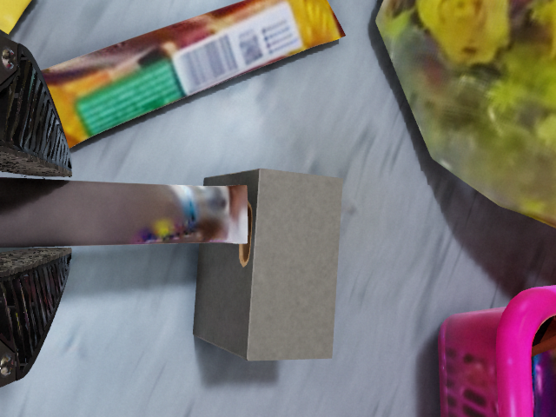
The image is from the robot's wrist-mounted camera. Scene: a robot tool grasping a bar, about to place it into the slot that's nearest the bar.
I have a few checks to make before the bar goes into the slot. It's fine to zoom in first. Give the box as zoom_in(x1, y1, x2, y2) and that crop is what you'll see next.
zoom_in(60, 70, 380, 390)
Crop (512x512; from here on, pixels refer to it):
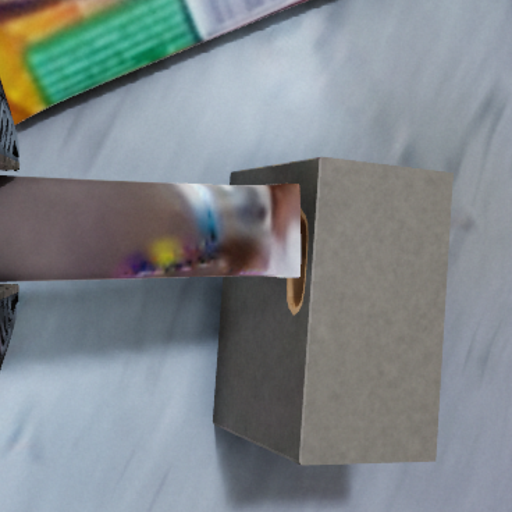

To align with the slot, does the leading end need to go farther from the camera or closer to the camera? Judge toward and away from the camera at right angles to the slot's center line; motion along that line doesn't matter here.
farther

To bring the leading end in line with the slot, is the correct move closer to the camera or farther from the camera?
farther

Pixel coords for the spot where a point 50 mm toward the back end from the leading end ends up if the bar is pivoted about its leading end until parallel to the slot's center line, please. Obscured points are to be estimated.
(89, 212)

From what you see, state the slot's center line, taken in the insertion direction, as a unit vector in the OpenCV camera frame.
[0.89, 0.08, 0.46]

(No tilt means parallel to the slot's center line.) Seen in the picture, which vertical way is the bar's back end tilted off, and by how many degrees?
Down, 4°

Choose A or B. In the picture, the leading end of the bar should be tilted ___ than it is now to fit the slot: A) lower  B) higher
A

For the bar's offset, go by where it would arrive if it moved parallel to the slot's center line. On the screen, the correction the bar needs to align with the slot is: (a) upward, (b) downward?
(b) downward

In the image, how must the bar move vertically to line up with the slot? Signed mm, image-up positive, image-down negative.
-7.5 mm

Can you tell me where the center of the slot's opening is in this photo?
(297, 261)

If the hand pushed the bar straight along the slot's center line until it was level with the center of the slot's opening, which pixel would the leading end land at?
(311, 231)

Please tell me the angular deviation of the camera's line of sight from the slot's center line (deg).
66°

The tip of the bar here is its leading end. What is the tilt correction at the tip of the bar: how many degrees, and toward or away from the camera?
12° toward the camera

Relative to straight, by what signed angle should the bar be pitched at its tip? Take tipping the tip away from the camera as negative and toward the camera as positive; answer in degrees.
+12°

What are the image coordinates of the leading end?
(300, 230)

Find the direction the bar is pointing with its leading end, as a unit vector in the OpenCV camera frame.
[0.77, 0.01, 0.64]

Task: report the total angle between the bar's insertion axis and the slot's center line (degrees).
13°
